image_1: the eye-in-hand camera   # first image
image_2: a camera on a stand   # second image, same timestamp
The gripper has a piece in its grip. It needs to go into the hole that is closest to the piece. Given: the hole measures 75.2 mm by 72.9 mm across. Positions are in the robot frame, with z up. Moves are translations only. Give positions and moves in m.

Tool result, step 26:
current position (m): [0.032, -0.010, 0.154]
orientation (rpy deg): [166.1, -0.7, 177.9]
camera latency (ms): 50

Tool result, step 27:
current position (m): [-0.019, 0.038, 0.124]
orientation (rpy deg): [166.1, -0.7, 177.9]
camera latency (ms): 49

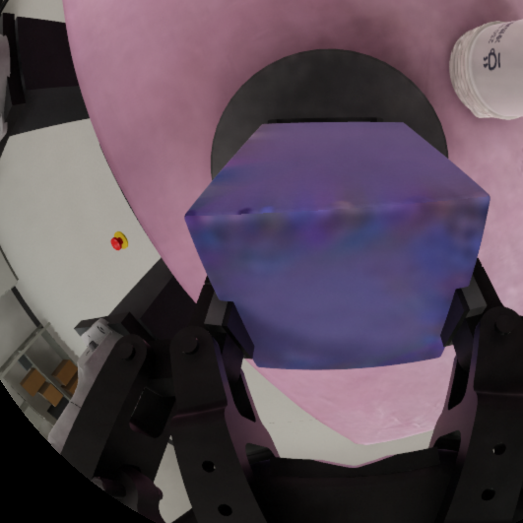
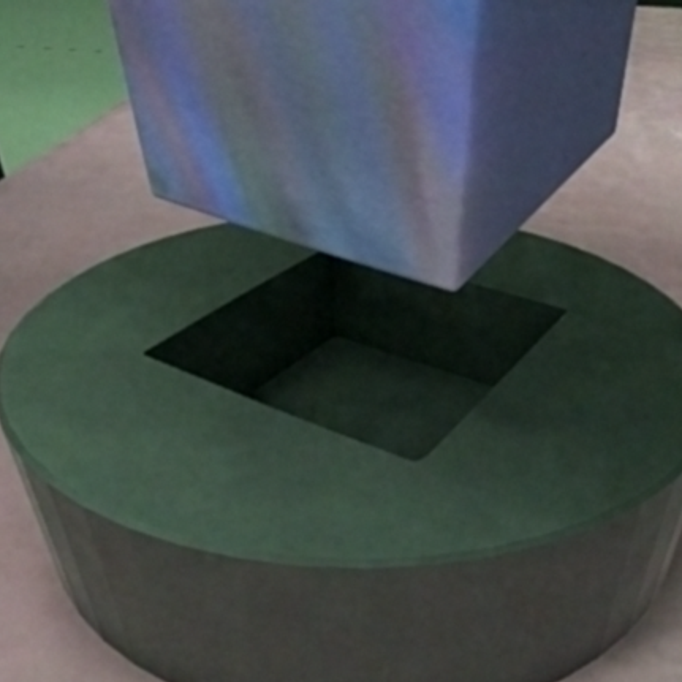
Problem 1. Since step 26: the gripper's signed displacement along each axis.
[-0.051, 0.048, -0.030]
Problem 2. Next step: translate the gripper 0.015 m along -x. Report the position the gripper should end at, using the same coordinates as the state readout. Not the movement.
[-0.034, 0.038, 0.124]
